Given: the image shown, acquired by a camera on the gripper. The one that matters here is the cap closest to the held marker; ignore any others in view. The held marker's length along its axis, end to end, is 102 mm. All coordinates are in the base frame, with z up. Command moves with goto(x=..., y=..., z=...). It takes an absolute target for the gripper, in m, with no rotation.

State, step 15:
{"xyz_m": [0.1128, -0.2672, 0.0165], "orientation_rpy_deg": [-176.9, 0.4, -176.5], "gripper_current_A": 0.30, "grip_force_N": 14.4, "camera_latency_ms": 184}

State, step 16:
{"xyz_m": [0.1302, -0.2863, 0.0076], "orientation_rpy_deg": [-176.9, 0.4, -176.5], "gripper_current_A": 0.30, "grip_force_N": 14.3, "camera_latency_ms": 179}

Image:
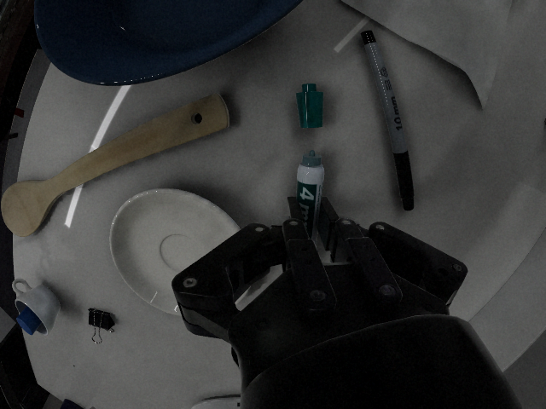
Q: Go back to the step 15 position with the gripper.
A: goto(x=0.1128, y=-0.2672, z=0.0165)
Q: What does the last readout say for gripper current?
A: 0.30 A
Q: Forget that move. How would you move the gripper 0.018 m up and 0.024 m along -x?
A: goto(x=0.1062, y=-0.2863, z=0.0256)
